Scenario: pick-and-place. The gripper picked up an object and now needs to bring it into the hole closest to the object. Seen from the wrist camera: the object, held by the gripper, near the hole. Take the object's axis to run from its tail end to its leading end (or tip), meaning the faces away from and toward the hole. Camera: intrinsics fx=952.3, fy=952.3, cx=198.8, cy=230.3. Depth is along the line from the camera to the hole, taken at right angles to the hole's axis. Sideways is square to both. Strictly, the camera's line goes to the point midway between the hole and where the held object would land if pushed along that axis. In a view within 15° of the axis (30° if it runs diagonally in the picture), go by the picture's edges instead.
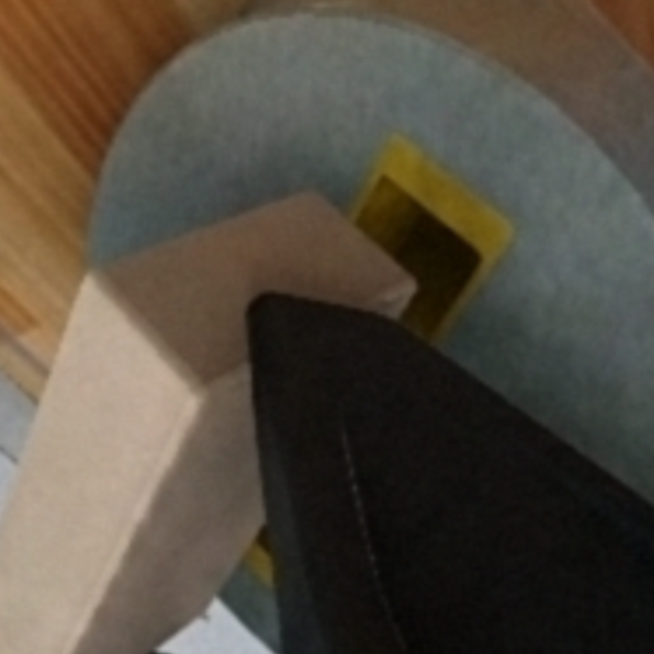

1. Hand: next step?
Shift the object 5 mm away from the camera. Then slide it straight in.
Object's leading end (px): [254, 429]
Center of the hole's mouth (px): [323, 393]
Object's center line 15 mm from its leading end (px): [154, 488]
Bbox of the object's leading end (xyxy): [139, 184, 427, 612]
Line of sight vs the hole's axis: 45°
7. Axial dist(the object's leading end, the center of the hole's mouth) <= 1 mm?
No
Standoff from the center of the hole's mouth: 17 mm
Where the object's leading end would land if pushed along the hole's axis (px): [348, 374]
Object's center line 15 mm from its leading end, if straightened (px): [154, 488]
